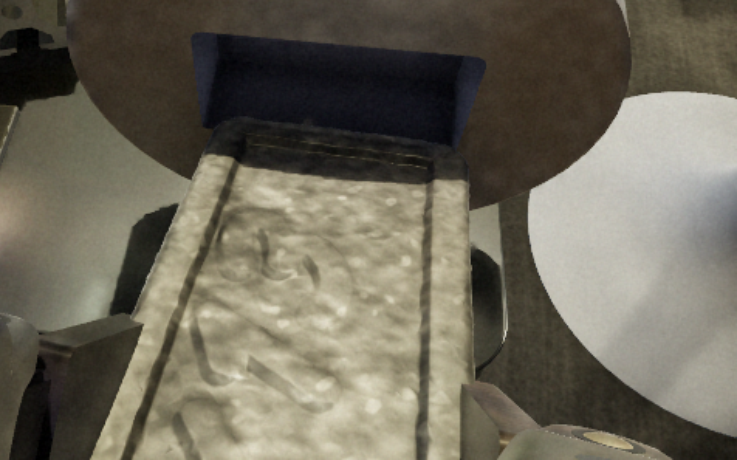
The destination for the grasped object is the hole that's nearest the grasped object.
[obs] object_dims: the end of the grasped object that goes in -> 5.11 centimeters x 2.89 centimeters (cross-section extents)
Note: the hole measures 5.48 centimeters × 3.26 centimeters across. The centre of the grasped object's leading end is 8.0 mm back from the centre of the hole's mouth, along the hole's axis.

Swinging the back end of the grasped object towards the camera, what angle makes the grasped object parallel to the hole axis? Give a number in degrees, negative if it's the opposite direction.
-19
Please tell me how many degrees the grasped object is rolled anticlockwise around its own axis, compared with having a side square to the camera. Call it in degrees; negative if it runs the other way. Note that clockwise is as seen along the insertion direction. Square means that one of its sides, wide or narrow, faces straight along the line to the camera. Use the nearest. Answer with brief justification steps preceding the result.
Across its leading end, its midline runs from [233, 161] to [440, 193]
Square to the camera, that would run from [233, 157] to [439, 197]
So it's rolled about 3° anticlockwise
Final answer: 3
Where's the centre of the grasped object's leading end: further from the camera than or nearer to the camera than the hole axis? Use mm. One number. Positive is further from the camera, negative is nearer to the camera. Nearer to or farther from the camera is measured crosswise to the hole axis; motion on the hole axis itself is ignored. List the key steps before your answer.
Leading end at [334, 177], hole at [329, 97]
Gap along the axis ≈ 8.0 mm
Pushed straight in, it lands at [338, 145]
Its miss has a component of 46.8 px further from the camera
Scale that way ≈ 2.74 px/mm
Offset = 46.8 / 2.74 = 17.1 mm
Final answer: 17.1
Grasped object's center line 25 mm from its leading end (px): [318, 263]
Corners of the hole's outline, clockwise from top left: [185, 29], [490, 58], [454, 156], [202, 128]
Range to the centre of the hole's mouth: 14.7 cm
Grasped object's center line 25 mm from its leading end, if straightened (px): [321, 286]
